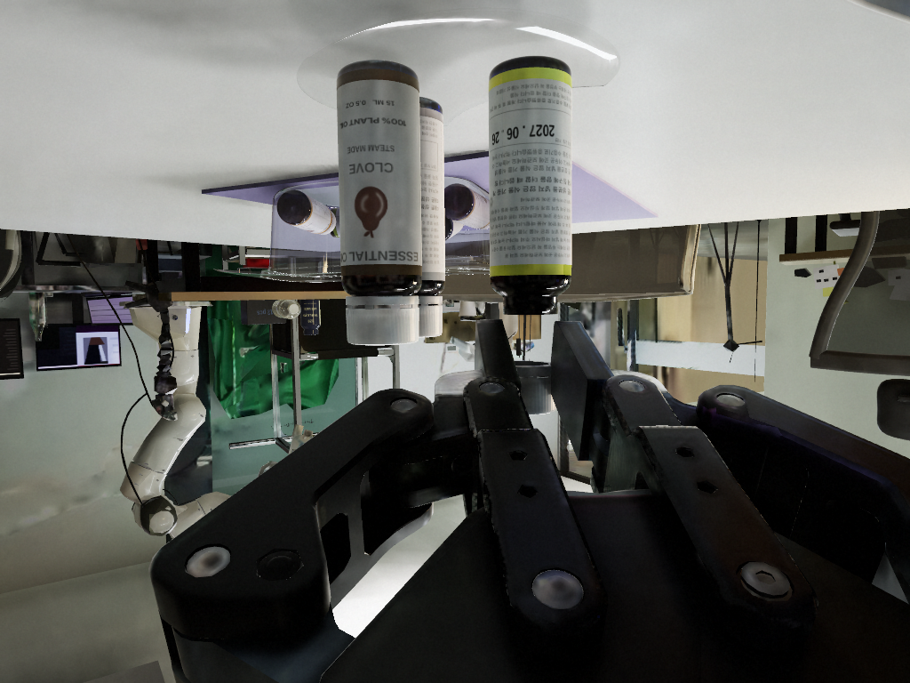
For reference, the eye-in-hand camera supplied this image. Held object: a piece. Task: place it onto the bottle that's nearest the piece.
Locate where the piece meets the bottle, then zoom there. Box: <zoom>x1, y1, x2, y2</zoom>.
<zoom>460, 290, 590, 420</zoom>
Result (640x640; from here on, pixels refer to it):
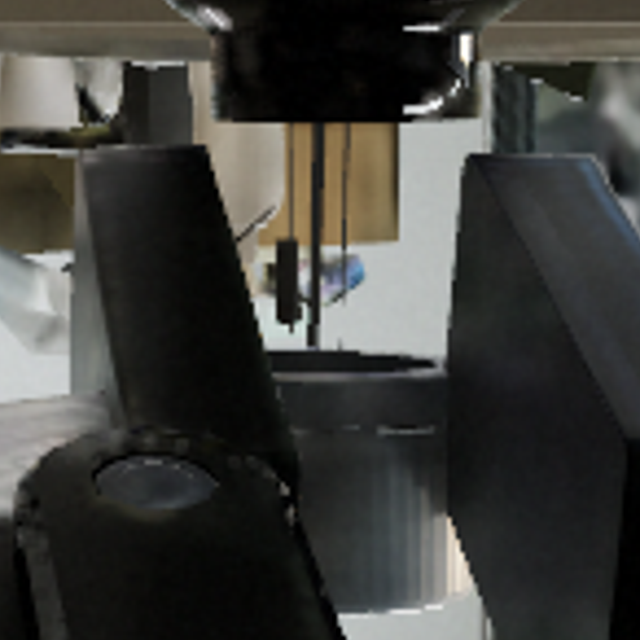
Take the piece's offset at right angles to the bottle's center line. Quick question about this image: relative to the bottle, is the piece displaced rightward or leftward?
It's displaced leftward.
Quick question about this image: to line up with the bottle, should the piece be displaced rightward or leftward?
It should be displaced rightward.
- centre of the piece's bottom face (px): (300, 361)
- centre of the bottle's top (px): (345, 119)
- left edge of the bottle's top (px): (210, 120)
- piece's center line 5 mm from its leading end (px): (299, 444)
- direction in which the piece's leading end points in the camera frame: [0.01, -1.00, -0.05]
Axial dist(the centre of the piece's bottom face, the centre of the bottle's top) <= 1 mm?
no
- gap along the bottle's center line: 14.6 mm
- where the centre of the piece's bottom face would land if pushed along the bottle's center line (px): (299, 119)
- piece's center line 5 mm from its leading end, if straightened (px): (300, 444)
